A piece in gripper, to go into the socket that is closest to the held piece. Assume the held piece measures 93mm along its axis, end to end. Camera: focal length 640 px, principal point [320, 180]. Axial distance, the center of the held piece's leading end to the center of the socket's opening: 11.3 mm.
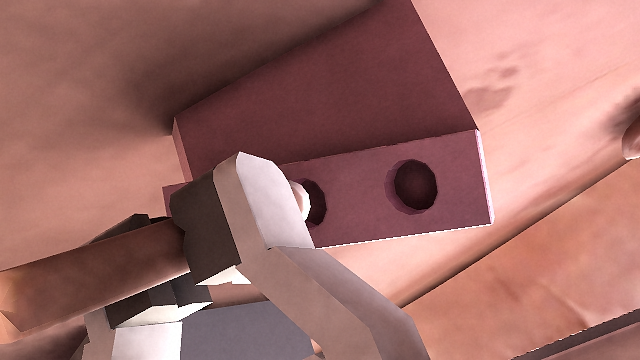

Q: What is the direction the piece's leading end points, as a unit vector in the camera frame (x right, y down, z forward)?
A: [0.34, -0.04, 0.94]
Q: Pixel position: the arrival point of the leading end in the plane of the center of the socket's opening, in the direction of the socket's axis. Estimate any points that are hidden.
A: [302, 201]
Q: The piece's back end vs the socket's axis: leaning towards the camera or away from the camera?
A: away
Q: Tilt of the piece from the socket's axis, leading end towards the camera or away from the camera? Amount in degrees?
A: towards, 3 degrees
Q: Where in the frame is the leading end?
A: [288, 204]
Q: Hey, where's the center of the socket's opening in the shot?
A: [302, 204]
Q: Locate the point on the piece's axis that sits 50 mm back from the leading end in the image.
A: [181, 226]
